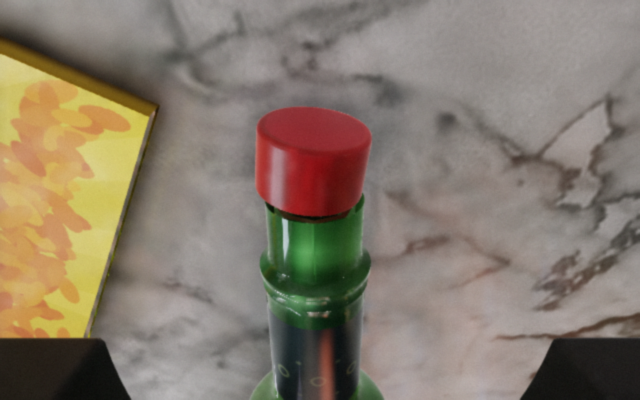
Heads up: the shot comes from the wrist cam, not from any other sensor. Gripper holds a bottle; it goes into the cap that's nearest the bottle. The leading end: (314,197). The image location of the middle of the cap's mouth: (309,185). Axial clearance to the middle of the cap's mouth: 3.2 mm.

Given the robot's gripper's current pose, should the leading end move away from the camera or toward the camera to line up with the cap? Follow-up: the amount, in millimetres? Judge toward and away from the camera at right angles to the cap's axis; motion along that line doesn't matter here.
0 mm

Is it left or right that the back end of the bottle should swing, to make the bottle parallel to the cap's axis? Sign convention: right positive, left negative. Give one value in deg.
-6

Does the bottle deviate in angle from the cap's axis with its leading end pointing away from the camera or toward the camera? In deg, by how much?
away, 4 degrees

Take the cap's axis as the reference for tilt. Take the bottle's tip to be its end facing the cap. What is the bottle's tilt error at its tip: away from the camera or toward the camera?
The tip is off by 4° away from the camera.

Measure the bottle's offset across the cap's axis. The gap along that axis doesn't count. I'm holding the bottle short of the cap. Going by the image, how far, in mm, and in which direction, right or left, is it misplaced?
2 mm, right

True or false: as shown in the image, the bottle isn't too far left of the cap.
True
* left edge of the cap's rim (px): (257,179)
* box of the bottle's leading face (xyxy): [265, 175, 364, 223]
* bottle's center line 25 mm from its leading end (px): (315,283)
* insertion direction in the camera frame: [0.10, -0.83, -0.55]
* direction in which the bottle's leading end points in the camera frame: [0.00, -0.88, -0.48]
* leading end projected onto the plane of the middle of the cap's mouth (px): (316,185)
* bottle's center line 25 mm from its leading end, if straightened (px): (305,278)
